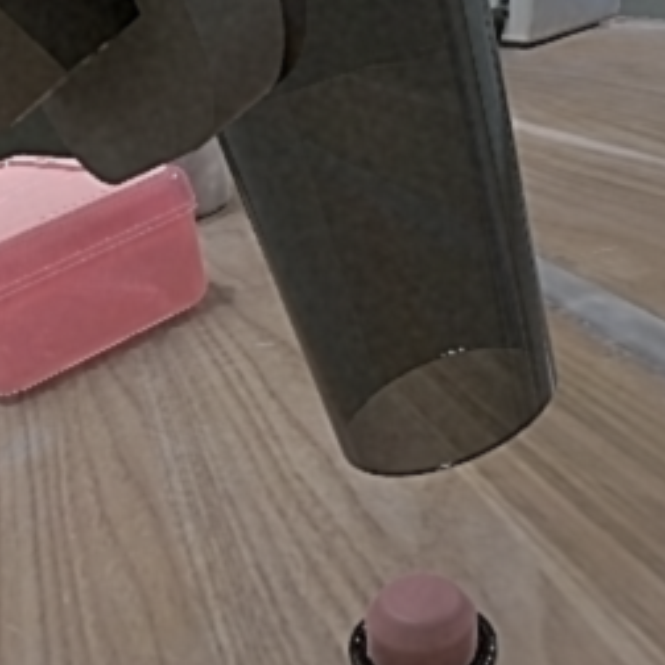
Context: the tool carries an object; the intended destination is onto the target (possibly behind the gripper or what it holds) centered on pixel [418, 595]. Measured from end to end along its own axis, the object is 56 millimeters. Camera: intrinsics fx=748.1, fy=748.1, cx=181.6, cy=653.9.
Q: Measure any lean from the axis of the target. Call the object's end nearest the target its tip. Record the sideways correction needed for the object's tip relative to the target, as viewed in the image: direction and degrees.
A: Left, 13°
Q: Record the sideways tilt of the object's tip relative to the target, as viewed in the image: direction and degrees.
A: Right, 13°
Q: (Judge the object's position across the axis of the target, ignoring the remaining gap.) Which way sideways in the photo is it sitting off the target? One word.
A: right
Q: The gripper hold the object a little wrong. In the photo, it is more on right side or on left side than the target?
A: Right side
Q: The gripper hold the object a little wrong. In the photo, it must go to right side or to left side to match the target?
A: Left side
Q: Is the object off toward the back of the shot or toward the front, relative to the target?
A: Toward the back
